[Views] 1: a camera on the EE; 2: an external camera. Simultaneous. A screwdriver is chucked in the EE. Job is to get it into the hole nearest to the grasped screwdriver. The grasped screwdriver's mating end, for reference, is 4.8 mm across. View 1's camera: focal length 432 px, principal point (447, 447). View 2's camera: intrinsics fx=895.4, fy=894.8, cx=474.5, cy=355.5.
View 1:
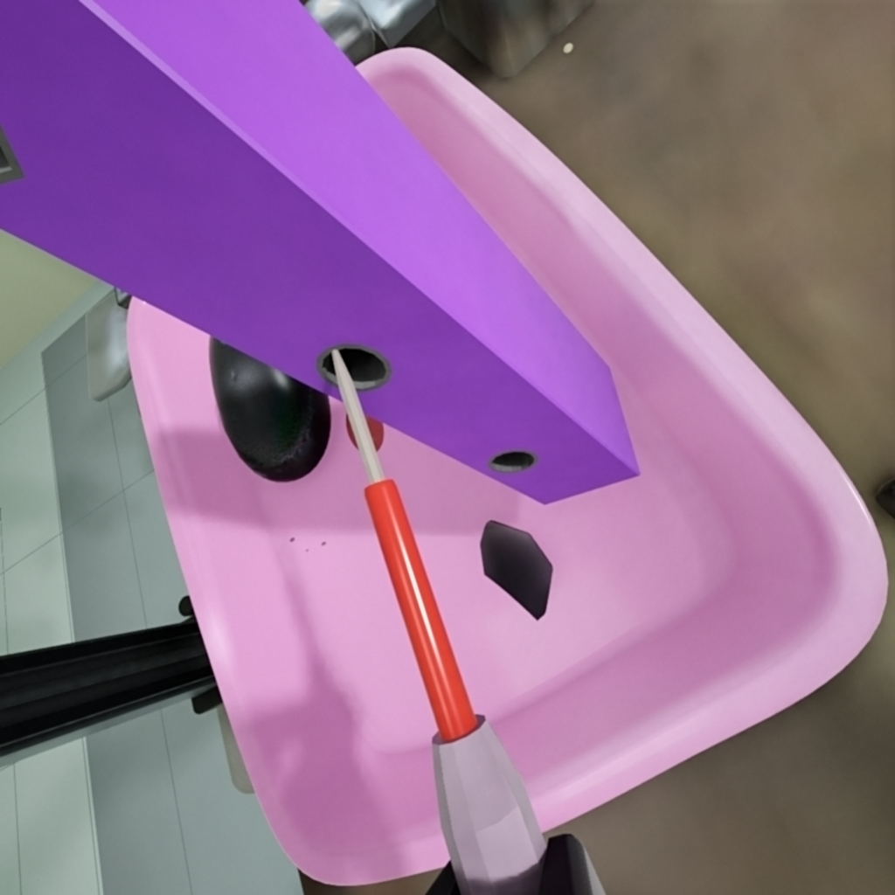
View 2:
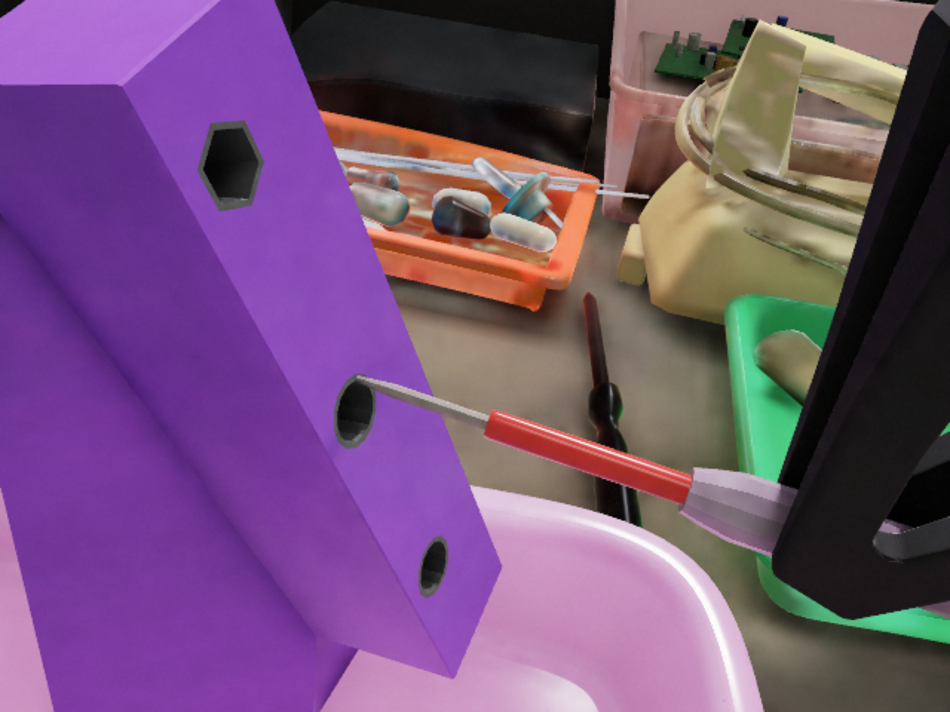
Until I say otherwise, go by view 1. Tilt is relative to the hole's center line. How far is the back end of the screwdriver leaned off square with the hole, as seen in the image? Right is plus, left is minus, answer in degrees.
20.6°
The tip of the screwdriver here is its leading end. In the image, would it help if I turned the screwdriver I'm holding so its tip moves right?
Yes
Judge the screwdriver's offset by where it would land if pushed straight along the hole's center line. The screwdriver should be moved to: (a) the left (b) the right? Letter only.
b
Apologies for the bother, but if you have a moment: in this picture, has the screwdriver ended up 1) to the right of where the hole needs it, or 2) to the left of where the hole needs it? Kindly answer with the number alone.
2
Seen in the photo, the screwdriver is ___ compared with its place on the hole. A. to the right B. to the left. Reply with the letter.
B
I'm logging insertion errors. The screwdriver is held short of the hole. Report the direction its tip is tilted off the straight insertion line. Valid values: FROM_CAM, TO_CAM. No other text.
TO_CAM
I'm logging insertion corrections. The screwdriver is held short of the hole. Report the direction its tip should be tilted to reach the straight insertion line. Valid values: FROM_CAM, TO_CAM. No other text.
FROM_CAM
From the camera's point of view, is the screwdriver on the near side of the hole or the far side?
The near side.
